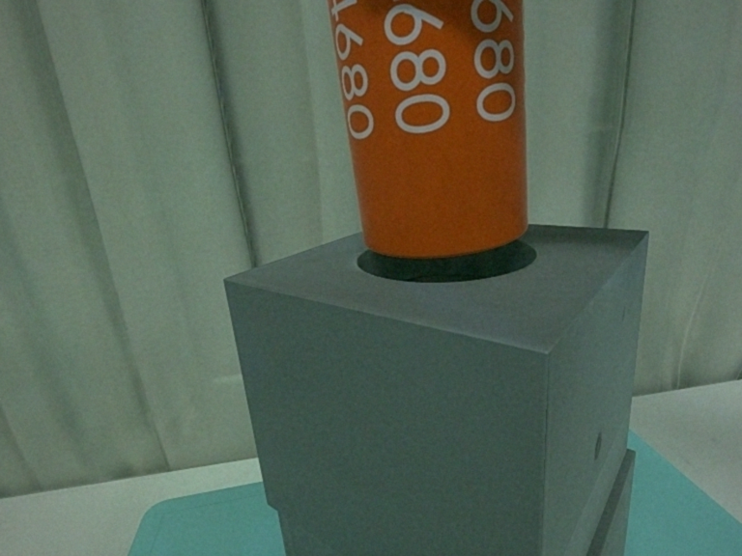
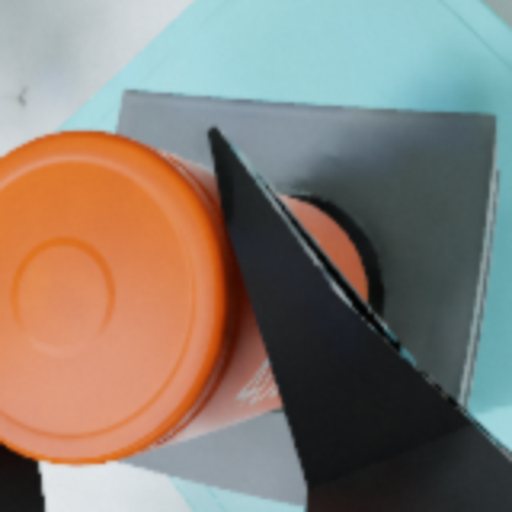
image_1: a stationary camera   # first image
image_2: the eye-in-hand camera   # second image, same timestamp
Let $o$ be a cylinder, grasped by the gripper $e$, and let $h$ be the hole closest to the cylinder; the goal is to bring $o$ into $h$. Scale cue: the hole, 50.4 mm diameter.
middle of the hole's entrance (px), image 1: (443, 253)
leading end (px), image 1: (443, 232)
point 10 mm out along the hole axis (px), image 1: (442, 220)
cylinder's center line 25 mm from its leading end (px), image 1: (435, 142)
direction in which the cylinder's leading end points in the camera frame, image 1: [0.14, 0.93, 0.35]
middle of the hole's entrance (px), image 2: (269, 300)
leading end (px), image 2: (262, 301)
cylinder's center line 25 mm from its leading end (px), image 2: (218, 301)
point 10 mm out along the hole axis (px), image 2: (257, 302)
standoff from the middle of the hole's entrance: 6.5 mm
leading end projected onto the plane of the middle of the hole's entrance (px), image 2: (270, 301)
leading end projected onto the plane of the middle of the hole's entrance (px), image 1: (444, 253)

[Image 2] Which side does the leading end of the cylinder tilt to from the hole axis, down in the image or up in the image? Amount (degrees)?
1° down

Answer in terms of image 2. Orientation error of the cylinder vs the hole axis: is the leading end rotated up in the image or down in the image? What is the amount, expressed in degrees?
1° down

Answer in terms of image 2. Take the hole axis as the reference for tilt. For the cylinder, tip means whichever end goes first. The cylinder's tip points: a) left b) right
b
